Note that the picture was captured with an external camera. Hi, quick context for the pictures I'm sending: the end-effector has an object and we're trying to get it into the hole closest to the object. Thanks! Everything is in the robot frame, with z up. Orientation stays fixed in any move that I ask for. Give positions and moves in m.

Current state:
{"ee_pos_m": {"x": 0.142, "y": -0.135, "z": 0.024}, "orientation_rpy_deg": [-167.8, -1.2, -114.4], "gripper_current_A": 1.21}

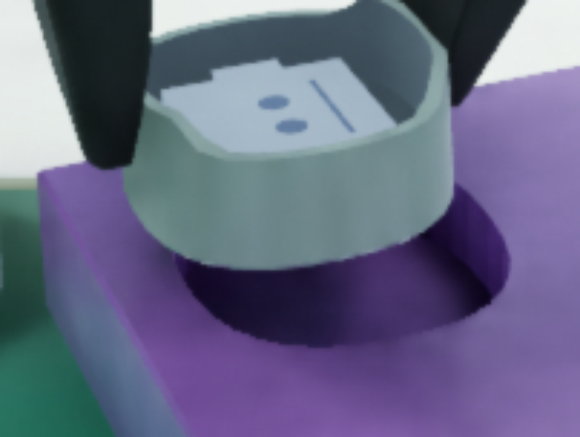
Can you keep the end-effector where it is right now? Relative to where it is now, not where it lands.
{"x": 0.000, "y": 0.000, "z": 0.000}
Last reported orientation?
[-167.8, -1.2, -114.4]
